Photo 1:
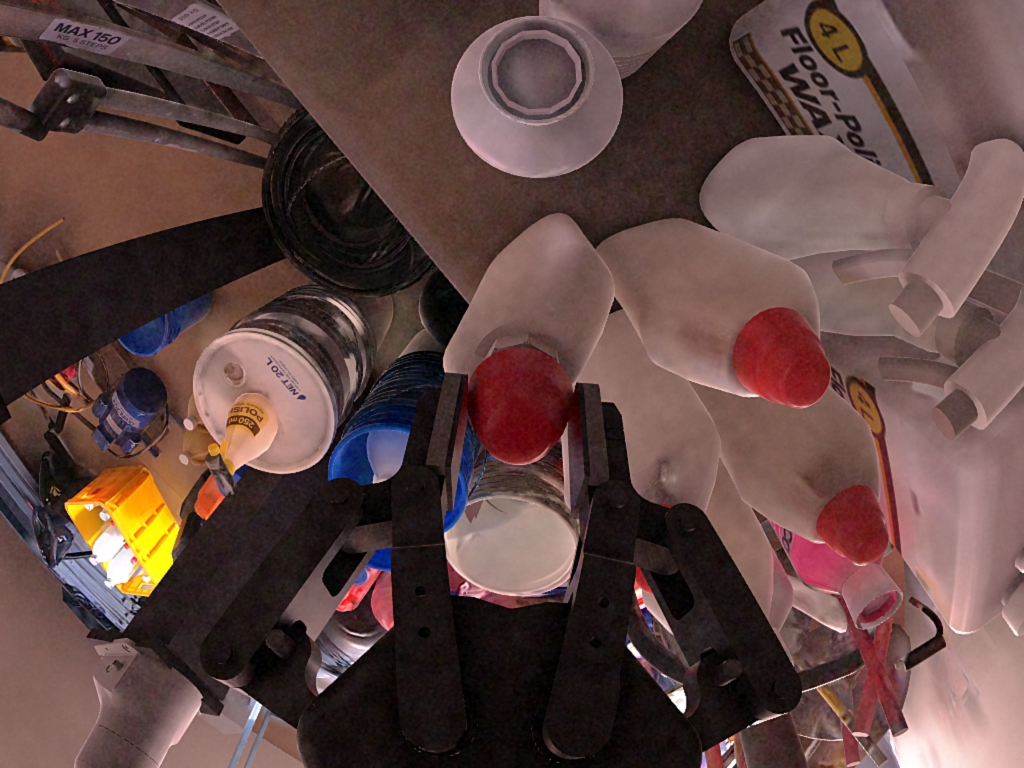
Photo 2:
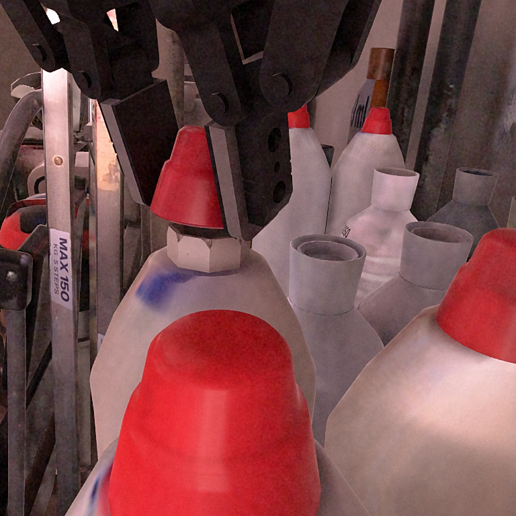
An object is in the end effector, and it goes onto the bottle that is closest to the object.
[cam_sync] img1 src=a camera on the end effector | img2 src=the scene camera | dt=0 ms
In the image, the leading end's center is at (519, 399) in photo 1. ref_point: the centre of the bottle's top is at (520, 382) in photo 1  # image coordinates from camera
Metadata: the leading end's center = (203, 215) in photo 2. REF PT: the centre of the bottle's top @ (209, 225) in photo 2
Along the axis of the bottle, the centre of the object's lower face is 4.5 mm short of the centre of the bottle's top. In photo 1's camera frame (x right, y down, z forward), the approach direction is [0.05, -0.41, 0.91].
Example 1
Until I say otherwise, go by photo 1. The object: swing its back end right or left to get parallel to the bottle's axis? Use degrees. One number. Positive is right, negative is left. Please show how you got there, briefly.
Leading end at (519, 399)
20 mm back along its center line: (518, 422)
If it were straight, that would be at (517, 429)
The difference has a component of 0.7 px right
At about 3.47 px/mm, that's 0.7 / 3.47 = 0.2 mm
Its back end leans asin(0.2 / 20) = 1° that way, so its leading end points left
=> -1
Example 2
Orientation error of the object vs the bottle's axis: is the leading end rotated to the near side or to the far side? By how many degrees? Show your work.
Leading end at (519, 399)
20 mm back along its center line: (518, 422)
If it were straight, that would be at (517, 429)
The difference has a component of 6.3 px to the near side
At about 3.03 px/mm, that's 6.3 / 3.03 = 2.1 mm
Its back end leans asin(2.1 / 20) = 6° that way, so its leading end points to the far side
=> 6 degrees to the far side
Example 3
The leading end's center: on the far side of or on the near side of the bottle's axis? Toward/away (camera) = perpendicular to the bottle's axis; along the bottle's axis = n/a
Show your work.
Photo 1: leading end at (519, 399), bottle at (520, 382)
Photo 2: leading end at (203, 215), bottle at (209, 225)
Let g be the gap along the axis, d the offset away from photo 1's camera, and s the offset to the right in photo 1
s ≈ 0.3 mm
In photo 1 it looks 5.3 mm out along the axis: 0.41 g + 0.91 d = 5.3
In photo 2 it looks 3.3 mm out along the axis: 0.95 g - 0.25 d - 0.2 s = 3.3
Solving: g = 4.5 mm, d = 3.8 mm
=> Far side
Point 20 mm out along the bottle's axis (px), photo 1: (518, 410)
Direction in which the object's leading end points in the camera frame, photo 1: [0.03, -0.31, 0.95]
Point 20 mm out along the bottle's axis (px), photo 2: (211, 167)
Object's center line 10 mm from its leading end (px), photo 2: (206, 185)
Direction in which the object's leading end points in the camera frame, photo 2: [-0.13, 0.94, 0.30]
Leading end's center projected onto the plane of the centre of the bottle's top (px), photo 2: (203, 228)
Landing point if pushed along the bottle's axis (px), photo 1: (520, 393)
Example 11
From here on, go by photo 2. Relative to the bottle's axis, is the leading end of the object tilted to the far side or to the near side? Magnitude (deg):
4 degrees to the near side
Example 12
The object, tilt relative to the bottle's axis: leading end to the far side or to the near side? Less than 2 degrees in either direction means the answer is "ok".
Near side
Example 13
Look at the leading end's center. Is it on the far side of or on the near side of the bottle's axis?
Near side
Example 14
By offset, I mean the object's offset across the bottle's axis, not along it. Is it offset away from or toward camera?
Toward
